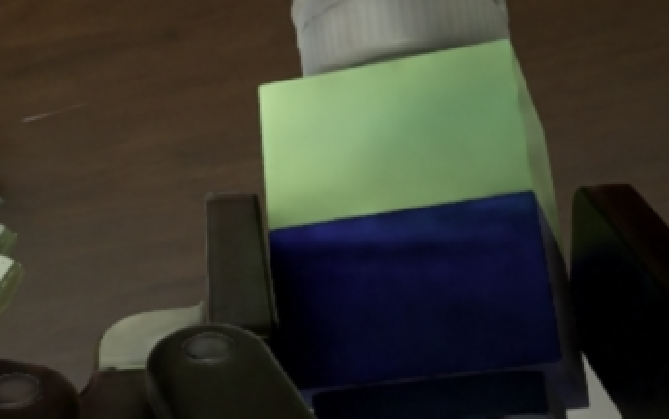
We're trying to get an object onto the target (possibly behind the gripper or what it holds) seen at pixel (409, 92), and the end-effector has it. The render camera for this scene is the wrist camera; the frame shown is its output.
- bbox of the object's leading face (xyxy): [257, 36, 543, 164]
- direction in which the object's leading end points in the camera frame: [-0.04, -0.89, 0.45]
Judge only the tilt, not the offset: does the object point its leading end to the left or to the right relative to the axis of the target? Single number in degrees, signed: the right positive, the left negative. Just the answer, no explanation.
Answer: +1
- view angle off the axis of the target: 65°
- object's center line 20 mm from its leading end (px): (424, 252)
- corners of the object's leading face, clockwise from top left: (257, 84), (509, 36), (543, 128), (325, 164)
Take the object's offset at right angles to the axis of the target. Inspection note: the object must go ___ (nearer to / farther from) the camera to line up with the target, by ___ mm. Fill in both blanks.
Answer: Nearer to, 2.3 mm
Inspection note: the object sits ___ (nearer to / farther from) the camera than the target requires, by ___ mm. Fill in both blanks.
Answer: Farther from, 2.3 mm
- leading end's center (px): (407, 107)
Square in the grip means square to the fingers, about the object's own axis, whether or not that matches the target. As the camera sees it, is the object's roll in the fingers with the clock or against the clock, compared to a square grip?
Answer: against the clock
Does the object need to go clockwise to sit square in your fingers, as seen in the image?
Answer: Yes
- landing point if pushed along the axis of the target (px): (406, 99)
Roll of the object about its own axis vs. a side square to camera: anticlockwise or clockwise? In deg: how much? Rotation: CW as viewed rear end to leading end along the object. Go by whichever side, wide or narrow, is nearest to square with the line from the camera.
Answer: 10° anticlockwise
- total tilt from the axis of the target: 1°
